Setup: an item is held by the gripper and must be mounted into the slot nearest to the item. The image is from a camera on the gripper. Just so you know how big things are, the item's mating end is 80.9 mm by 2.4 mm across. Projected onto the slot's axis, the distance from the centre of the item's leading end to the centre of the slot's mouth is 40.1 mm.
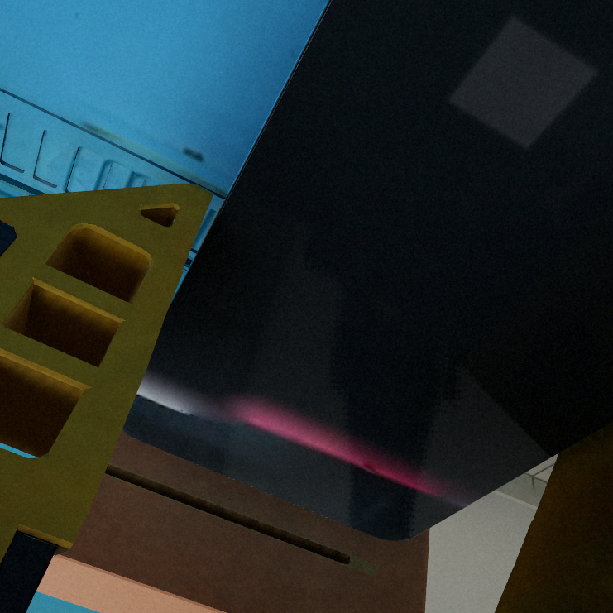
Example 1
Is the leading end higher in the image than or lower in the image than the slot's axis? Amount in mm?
lower, 7.0 mm
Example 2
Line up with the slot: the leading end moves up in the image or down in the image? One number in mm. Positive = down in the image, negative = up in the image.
-7.0
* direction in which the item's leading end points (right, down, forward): [-0.43, 0.57, 0.70]
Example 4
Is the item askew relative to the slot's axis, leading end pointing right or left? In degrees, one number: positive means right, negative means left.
0
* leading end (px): [259, 487]
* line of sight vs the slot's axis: 27°
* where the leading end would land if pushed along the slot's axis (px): [206, 536]
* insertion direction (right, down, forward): [-0.43, 0.56, 0.71]
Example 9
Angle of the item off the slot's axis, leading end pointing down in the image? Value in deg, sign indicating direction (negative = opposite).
1
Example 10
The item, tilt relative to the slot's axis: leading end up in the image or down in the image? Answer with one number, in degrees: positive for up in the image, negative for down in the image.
-1
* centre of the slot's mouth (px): [230, 516]
